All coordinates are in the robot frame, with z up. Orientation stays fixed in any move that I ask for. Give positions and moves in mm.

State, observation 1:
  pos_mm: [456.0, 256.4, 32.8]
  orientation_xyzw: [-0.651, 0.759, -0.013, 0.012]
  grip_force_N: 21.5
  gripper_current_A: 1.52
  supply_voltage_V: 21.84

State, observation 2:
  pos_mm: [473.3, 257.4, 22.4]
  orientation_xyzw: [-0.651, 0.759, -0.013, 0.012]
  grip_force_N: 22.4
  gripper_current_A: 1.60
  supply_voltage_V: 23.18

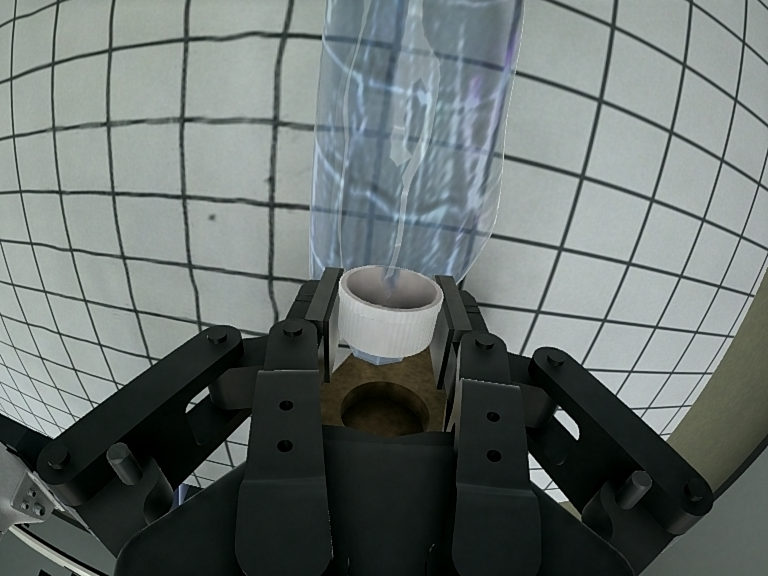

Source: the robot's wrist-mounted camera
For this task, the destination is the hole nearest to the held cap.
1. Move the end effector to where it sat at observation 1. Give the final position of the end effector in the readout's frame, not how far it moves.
[456.0, 256.4, 32.8]
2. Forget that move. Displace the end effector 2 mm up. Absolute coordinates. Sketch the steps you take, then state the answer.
Now at [473.3, 257.4, 22.4]
Move by [0.0, 0.0, 2.0]
x: 473.3 + 0.0 = 473.3
y: 257.4 + 0.0 = 257.4
z: 22.4 + 2.0 = 24.4
Final answer: [473.3, 257.4, 24.4]
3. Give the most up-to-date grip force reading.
22.4 N
